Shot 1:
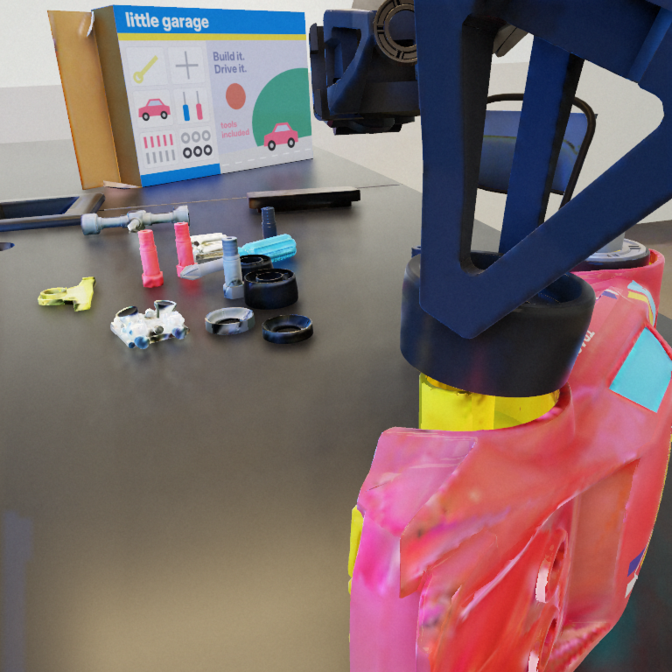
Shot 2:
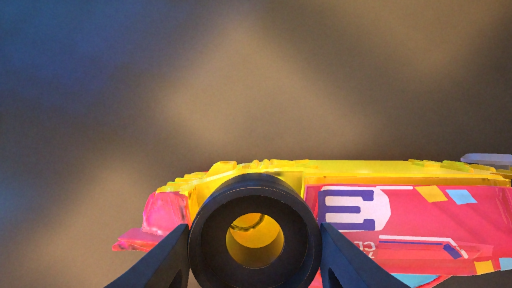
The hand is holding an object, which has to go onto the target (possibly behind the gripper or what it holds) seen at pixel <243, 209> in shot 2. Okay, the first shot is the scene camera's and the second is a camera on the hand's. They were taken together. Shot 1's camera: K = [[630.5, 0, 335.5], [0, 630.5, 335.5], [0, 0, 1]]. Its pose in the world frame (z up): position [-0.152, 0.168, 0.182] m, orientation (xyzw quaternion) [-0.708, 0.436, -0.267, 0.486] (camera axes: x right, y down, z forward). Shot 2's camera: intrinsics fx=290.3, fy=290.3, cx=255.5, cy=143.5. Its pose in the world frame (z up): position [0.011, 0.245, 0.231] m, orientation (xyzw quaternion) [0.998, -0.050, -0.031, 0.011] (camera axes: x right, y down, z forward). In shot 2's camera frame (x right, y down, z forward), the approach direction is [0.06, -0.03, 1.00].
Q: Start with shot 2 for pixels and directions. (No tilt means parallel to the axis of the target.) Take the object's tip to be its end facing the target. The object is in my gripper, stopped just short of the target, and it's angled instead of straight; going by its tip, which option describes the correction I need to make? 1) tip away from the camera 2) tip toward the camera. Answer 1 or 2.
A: 1

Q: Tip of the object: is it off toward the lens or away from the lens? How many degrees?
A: Toward the lens, 6°

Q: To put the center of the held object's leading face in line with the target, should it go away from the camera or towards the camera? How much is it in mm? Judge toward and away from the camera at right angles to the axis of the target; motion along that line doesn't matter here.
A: towards, 3 mm

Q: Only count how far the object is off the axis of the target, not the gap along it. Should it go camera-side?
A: Yes.

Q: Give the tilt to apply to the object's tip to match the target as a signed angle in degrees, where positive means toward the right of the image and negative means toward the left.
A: +6°

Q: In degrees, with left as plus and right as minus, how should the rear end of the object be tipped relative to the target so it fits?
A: +6°
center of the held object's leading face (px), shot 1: (482, 357)
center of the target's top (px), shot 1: (457, 376)
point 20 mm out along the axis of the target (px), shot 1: (459, 305)
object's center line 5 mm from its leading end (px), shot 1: (485, 340)
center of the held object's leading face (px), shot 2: (254, 223)
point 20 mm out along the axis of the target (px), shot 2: (237, 223)
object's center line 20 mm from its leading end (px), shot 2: (254, 247)
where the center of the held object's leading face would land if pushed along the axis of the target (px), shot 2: (255, 220)
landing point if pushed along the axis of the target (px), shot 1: (481, 372)
